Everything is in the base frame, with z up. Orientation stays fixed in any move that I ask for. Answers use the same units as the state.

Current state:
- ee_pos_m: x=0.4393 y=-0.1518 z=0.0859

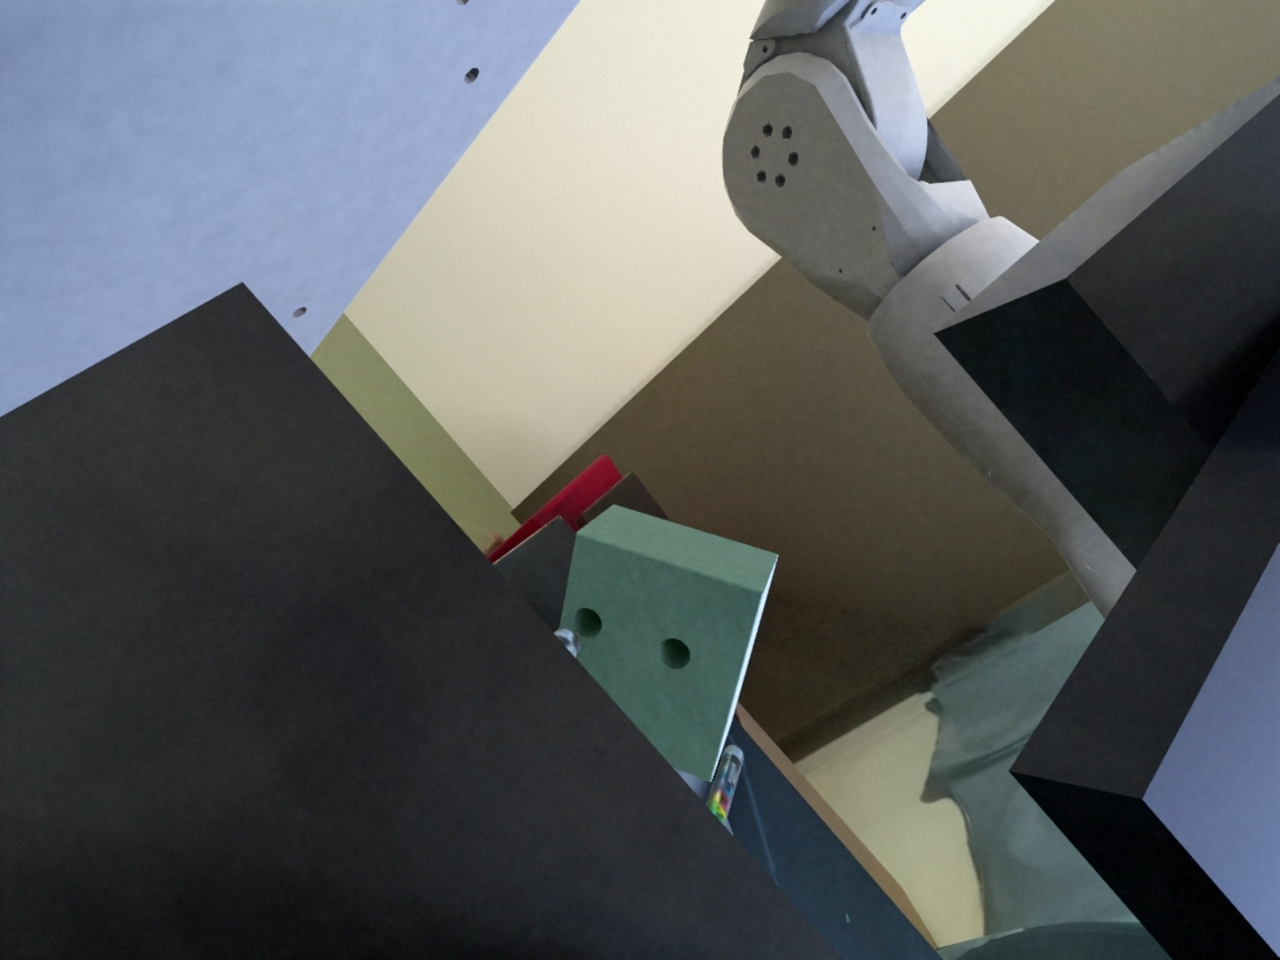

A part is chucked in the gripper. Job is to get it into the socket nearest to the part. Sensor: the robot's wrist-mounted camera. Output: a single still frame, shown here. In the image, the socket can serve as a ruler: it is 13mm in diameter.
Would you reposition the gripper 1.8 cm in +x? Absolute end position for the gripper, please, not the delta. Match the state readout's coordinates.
x=0.4573 y=-0.1518 z=0.0859
